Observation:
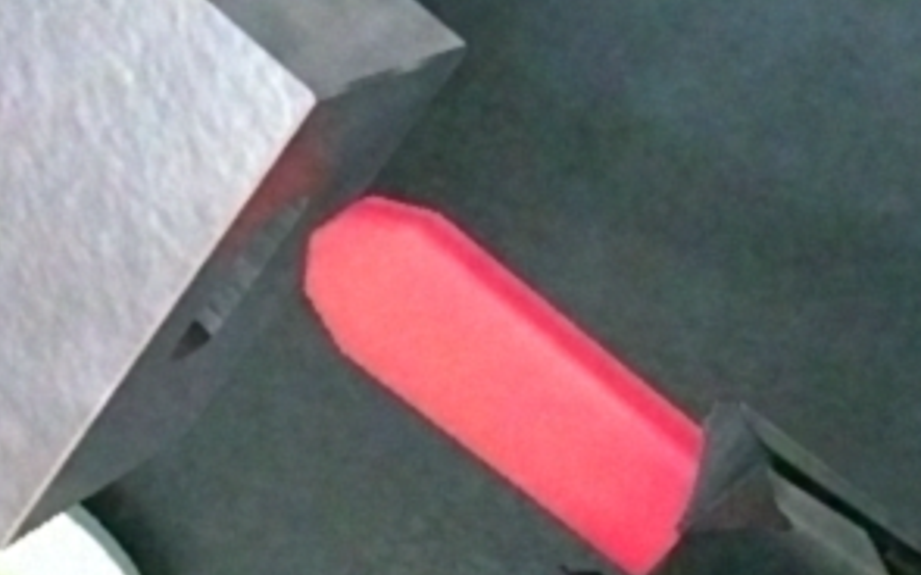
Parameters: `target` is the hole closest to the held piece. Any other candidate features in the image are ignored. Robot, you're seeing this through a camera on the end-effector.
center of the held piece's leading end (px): [327, 226]
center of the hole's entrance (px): [238, 280]
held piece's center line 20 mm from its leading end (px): [470, 350]
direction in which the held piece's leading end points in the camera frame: [-0.73, -0.62, 0.30]
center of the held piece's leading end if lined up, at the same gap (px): [256, 297]
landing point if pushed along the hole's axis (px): [309, 210]
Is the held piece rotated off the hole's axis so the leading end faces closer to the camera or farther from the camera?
farther
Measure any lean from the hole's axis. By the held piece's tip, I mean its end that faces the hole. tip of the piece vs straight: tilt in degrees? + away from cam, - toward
+3°
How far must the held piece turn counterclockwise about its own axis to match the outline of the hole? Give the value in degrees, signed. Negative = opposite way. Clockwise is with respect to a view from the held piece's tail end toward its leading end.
0
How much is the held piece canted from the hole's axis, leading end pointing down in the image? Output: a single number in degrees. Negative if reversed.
1
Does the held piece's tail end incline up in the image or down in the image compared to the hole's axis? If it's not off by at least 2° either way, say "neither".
neither
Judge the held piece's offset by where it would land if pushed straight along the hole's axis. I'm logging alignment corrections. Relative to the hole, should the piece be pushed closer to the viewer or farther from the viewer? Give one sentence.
It should be pushed closer to the viewer.
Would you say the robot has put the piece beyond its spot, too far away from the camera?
Yes
